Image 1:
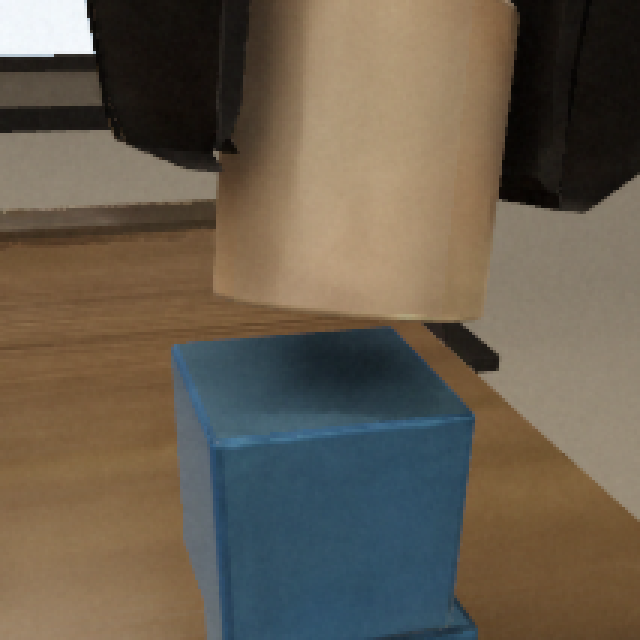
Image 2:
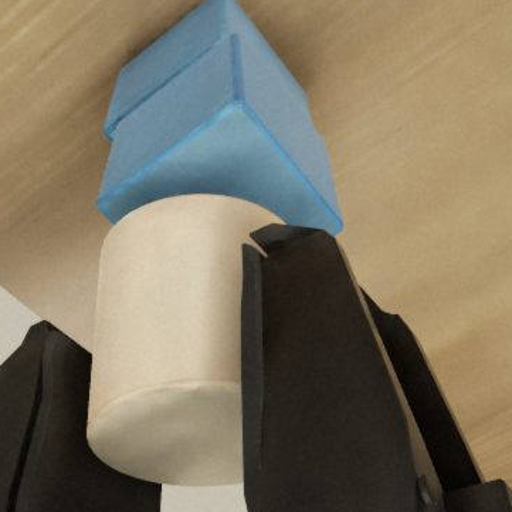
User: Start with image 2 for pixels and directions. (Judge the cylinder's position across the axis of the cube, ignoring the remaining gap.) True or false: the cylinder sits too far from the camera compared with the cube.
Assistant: True
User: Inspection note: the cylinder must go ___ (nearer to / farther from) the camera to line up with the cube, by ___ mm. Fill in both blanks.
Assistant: Nearer to, 2.4 mm
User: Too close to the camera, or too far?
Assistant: Too far.
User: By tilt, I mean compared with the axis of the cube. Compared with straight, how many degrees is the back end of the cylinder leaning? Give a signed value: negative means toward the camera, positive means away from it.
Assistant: +14°
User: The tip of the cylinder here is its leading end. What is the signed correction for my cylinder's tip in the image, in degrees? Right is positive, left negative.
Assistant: 3°
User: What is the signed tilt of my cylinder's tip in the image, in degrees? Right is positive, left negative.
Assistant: -3°
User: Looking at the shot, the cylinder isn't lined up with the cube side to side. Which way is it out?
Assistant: Left
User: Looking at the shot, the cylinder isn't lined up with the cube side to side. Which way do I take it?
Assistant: Right
